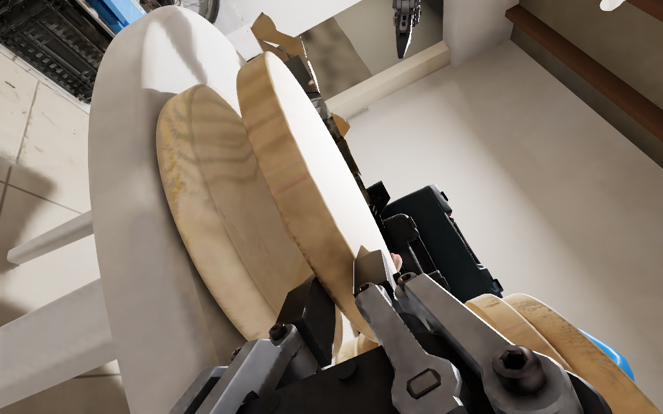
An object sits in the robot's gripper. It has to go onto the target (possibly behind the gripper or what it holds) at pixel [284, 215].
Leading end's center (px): (324, 200)
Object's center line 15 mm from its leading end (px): (342, 191)
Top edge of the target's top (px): (222, 90)
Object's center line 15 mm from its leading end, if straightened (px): (343, 192)
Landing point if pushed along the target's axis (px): (286, 219)
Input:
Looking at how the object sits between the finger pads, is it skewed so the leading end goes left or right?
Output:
Left
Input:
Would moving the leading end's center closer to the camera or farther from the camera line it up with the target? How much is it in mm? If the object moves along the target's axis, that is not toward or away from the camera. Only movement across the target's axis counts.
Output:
Hard to tell from this view: probably between 10.0 mm closer and 4.0 mm farther. I'd look again from closer, or from another side.
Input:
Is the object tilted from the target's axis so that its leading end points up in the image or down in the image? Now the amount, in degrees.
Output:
Down, 1.2°
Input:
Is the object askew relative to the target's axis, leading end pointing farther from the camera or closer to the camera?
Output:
Farther
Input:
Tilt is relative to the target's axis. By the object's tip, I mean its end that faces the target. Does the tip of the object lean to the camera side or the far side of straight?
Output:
It leans to the far side, by 4.9°.
